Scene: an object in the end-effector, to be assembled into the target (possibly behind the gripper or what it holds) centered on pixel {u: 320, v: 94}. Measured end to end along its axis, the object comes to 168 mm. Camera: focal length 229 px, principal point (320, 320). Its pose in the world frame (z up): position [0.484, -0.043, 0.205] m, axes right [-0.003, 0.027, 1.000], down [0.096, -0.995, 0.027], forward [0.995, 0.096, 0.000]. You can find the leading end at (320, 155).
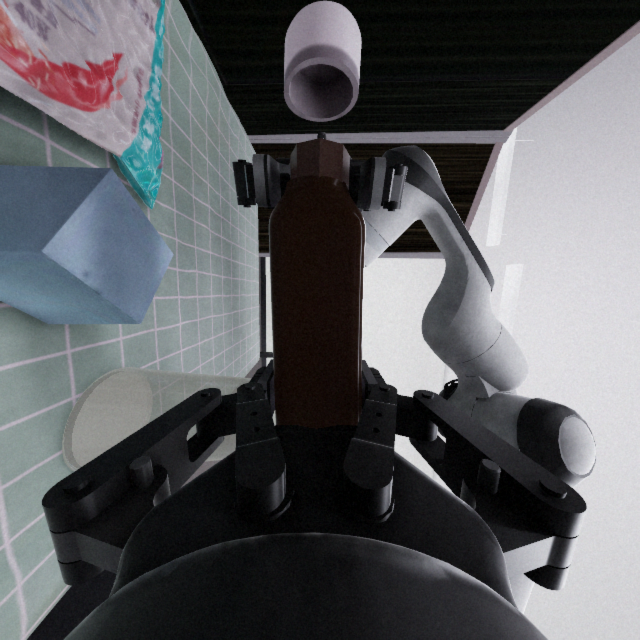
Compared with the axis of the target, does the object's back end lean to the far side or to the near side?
Far side
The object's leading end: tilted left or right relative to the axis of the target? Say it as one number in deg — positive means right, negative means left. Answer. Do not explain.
-1
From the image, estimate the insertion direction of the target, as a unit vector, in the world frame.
[-0.24, 0.97, -0.01]
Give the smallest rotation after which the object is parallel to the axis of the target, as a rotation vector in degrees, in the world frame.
[1, 0, -3]
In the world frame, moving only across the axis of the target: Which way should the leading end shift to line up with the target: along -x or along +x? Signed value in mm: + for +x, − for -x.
0
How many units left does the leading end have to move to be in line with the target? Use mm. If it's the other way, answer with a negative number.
0
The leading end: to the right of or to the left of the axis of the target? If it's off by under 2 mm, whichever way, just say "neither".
neither
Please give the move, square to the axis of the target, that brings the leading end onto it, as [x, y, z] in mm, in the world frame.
[0.2, 0.1, -0.2]
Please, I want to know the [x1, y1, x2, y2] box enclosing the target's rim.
[288, 64, 353, 117]
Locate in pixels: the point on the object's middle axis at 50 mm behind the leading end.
(319, 255)
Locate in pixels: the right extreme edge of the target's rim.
(353, 95)
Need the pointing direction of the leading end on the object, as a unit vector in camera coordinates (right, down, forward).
[0.01, -0.98, -0.19]
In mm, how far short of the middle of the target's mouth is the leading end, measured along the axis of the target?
28 mm
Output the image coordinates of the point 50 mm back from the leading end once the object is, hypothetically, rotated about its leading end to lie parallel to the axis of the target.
(318, 255)
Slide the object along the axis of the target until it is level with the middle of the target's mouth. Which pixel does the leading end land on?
(321, 94)
